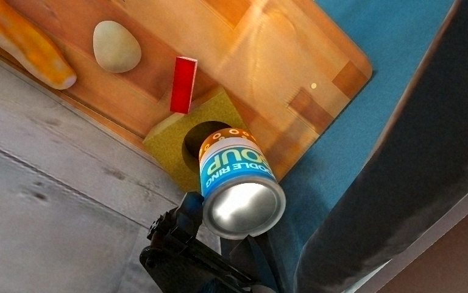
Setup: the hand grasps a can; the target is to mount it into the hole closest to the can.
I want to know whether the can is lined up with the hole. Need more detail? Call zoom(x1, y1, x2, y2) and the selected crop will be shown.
zoom(170, 100, 310, 240)
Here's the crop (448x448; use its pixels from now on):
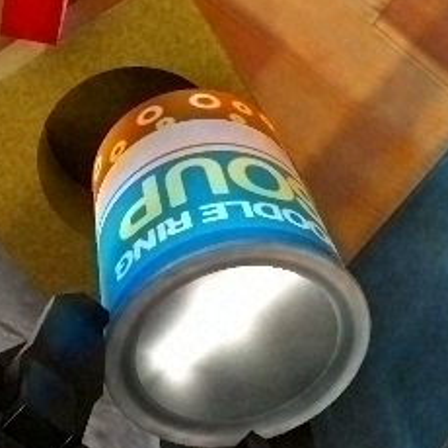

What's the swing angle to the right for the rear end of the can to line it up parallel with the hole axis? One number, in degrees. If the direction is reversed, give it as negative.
-1

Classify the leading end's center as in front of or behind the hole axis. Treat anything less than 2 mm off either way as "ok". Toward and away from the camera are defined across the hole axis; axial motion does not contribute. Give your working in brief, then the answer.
Leading end at [189, 176], hole at [136, 161]
Gap along the axis ≈ 7.9 mm
Pushed straight in, it lands at [187, 167]
Its miss has a component of 15.5 px away from the viewer
Scale that way ≈ 2.75 px/mm
Offset = 15.5 / 2.75 = 5.6 mm
So: behind

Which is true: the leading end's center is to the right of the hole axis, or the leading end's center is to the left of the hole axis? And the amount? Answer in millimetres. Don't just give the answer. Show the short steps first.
Leading end at [189, 176], hole at [136, 161]
Gap along the axis ≈ 7.9 mm
Pushed straight in, it lands at [187, 167]
Its miss has a component of 49.0 px to the right
Scale that way ≈ 2.97 px/mm
Offset = 49.0 / 2.97 = 16.5 mm
So: right, 16.5 mm

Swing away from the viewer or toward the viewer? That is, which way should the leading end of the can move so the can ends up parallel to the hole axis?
away

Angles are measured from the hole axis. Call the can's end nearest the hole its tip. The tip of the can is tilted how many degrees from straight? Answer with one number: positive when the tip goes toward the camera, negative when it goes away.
+9°

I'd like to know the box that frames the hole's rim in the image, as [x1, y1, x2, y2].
[37, 66, 232, 247]

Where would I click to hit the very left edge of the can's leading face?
[94, 196]

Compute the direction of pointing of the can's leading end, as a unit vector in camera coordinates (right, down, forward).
[-0.16, -0.49, 0.85]

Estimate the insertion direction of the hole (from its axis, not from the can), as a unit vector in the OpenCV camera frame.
[-0.13, -0.36, 0.92]

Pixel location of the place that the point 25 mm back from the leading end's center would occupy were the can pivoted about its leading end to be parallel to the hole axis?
[198, 209]
